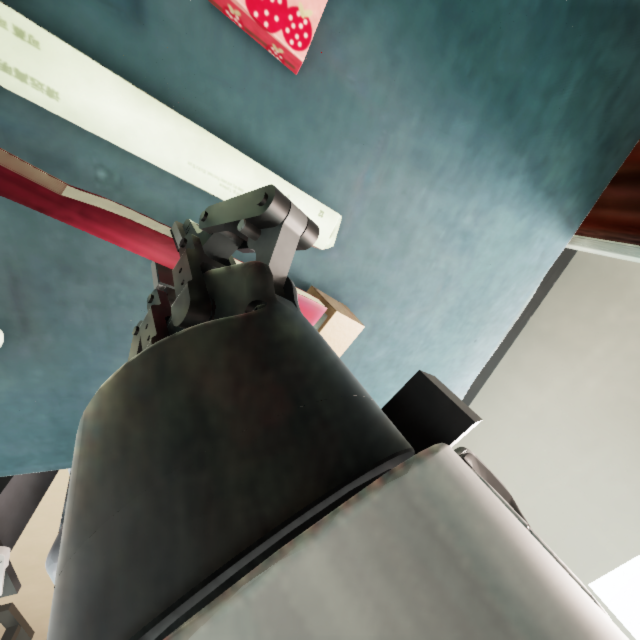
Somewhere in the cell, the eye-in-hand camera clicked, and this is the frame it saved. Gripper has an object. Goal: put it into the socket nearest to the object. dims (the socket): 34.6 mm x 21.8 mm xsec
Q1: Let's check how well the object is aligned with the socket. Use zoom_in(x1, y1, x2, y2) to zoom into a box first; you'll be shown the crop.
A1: zoom_in(270, 280, 370, 380)
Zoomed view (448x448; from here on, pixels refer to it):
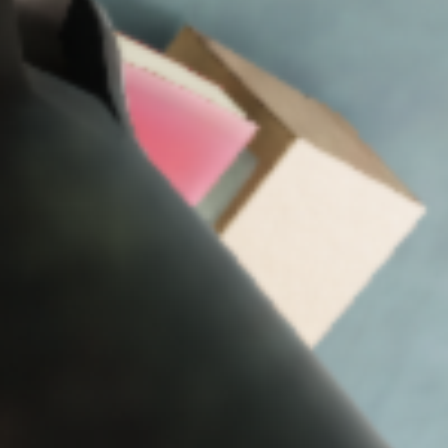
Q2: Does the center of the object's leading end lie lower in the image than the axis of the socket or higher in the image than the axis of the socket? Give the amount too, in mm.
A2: Higher, 10.7 mm
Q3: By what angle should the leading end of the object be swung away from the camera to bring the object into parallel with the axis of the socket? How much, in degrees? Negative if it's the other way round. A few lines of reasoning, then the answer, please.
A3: If it were straight, the object would be seen about 47° from end-on
It's seen about 43° from end-on
Its rear end leans 47 - 43 = 4° closer to the camera, so its leading end points farther from the camera
So: -4
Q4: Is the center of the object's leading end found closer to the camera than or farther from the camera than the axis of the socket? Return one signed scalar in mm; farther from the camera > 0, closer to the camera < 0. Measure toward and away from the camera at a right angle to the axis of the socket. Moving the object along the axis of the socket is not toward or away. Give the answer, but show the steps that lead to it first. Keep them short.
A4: Leading end at (198,156), socket at (186,198)
Gap along the axis ≈ 9.8 mm
Pushed straight in, it lands at (224,169)
Its miss has a component of 21.8 px closer to the camera
Scale that way ≈ 2.71 px/mm
Offset = 21.8 / 2.71 = 8.0 mm
So: -8.0
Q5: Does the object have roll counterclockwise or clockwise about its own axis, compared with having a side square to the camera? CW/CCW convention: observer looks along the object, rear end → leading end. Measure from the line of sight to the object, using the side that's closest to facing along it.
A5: Clockwise
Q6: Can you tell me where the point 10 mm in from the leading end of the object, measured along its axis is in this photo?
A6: (172,144)
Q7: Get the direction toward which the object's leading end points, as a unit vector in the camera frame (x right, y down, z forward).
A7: [0.60, 0.27, 0.75]
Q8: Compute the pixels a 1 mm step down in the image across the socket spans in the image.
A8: 3.9
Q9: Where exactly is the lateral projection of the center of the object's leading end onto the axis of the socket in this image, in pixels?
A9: (160,186)
